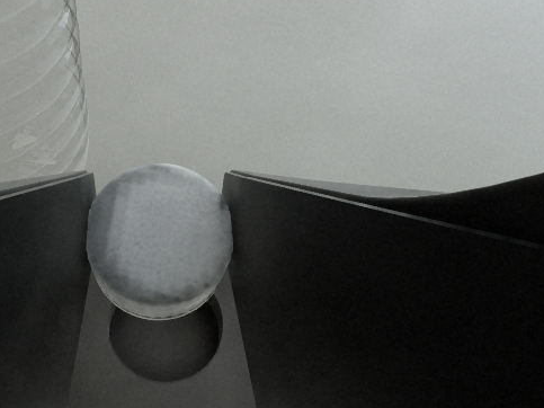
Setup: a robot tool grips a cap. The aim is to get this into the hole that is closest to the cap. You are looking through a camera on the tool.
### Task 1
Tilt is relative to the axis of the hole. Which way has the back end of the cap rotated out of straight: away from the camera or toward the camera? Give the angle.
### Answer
Toward the camera, 11°
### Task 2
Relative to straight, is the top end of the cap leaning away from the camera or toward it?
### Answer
It leans 11 degrees toward the camera.
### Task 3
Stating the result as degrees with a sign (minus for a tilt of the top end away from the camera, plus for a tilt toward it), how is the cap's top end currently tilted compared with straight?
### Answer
+11°
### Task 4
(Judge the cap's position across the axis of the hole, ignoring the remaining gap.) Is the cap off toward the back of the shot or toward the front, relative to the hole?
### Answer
Toward the back
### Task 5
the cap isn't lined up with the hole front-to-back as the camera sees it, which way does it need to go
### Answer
forward, toward the camera
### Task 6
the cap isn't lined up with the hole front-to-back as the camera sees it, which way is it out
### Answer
back, away from the camera
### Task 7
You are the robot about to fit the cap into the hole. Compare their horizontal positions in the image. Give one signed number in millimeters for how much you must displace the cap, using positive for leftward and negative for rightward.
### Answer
-3 mm
